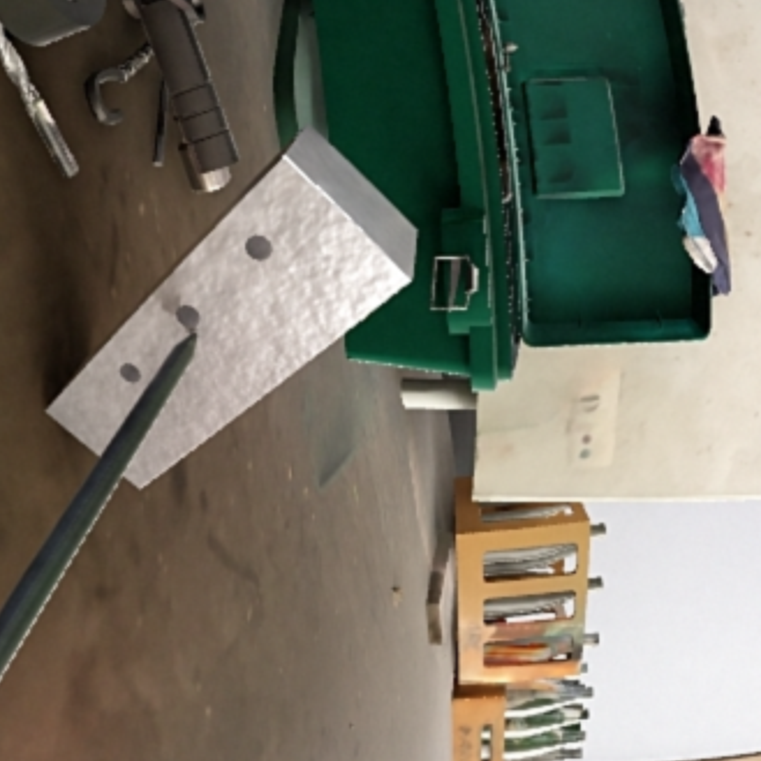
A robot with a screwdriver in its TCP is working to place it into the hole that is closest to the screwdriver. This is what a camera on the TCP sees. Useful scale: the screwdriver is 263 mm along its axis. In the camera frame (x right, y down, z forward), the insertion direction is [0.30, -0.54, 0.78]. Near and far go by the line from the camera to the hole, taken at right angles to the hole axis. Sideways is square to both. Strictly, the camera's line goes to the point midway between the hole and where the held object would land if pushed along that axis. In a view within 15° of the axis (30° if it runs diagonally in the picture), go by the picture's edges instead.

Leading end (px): x=194, y=335
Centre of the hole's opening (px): x=188, y=316
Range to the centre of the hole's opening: 17.0 cm
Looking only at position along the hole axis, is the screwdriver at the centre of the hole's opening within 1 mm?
Yes
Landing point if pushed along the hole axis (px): x=194, y=335
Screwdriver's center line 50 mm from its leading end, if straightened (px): x=114, y=465
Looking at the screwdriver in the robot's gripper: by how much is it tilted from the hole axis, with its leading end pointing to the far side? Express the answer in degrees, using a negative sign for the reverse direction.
+0.1
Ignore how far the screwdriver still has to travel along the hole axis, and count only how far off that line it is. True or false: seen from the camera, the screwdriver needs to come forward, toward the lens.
True
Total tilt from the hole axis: 0.6°
